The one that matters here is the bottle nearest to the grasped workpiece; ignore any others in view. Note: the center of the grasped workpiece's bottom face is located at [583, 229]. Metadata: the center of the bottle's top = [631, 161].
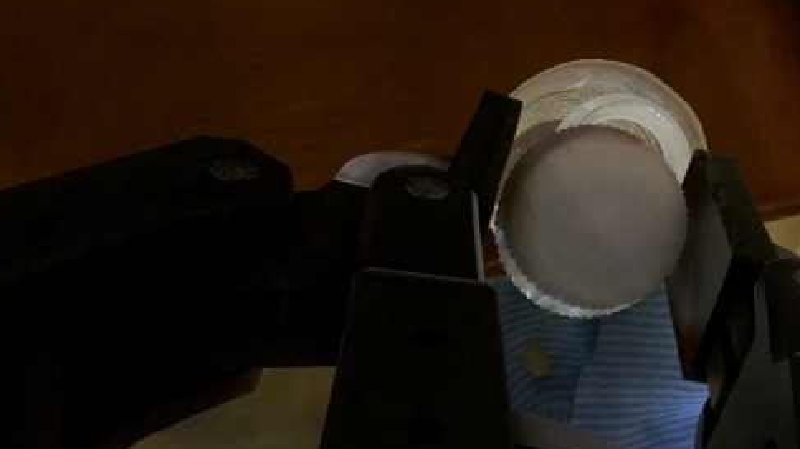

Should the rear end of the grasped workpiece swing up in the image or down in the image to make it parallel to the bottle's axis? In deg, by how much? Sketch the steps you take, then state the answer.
Leading end at [583, 229]
10 mm back along its center line: [592, 218]
If it were straight, that would be at [590, 230]
The difference has a component of 11.9 px up in the image
At about 6.28 px/mm, that's 11.9 / 6.28 = 1.9 mm
Its rear end leans asin(1.9 / 10) = 11° that way, so its leading end points down in the image
Final answer: down, 11 degrees
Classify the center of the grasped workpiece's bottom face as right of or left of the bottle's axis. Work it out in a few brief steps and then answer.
Leading end at [583, 229], bottle at [631, 161]
Gap along the axis ≈ 17.8 mm
Pushed straight on, it lands at [572, 226]
Its miss has a component of 58.3 px left
Scale that way ≈ 4.97 px/mm
Offset = 58.3 / 4.97 = 11.7 mm
Final answer: left
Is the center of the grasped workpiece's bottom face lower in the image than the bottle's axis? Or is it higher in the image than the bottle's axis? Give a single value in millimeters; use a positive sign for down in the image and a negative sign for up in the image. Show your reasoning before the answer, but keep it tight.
Leading end at [583, 229], bottle at [631, 161]
Gap along the axis ≈ 17.8 mm
Pushed straight on, it lands at [572, 226]
Its miss has a component of 66.0 px down in the image
Scale that way ≈ 5.02 px/mm
Offset = 66.0 / 5.02 = 13.1 mm
Final answer: +13.1
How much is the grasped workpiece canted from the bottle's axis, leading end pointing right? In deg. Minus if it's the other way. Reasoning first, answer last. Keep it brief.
Leading end at [583, 229]
10 mm back along its center line: [592, 218]
If it were straight, that would be at [590, 230]
The difference has a component of 2.1 px right
At about 6.21 px/mm, that's 2.1 / 6.21 = 0.3 mm
Its rear end leans asin(0.3 / 10) = 2° that way, so its leading end points left
Final answer: -2
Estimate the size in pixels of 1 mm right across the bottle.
4.9
